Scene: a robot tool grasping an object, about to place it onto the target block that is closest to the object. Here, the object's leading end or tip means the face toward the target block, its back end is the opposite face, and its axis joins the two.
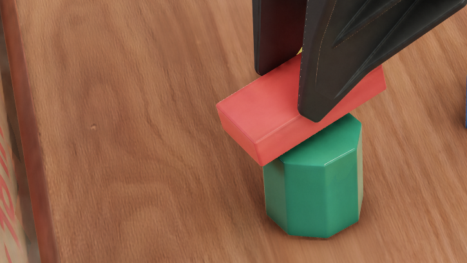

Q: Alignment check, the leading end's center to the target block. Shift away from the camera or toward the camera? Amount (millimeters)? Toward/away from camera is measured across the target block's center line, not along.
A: 5.8 mm toward
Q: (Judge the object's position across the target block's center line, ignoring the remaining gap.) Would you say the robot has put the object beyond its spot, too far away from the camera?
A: Yes
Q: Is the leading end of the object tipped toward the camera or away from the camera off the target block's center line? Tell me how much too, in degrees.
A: 5.1 degrees away
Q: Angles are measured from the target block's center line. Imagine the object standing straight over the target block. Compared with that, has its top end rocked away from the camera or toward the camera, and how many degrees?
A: Toward the camera, 5.1 degrees.
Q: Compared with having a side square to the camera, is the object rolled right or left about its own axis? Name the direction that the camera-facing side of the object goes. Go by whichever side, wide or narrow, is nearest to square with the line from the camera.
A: Right
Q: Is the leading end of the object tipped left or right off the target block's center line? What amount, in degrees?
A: 7.4 degrees right
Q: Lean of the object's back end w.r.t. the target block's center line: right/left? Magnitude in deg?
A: 7.4 degrees left
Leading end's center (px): [304, 109]
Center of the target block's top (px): [311, 131]
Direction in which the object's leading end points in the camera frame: [0.17, 0.67, 0.72]
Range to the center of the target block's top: 68.3 cm
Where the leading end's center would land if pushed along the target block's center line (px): [305, 122]
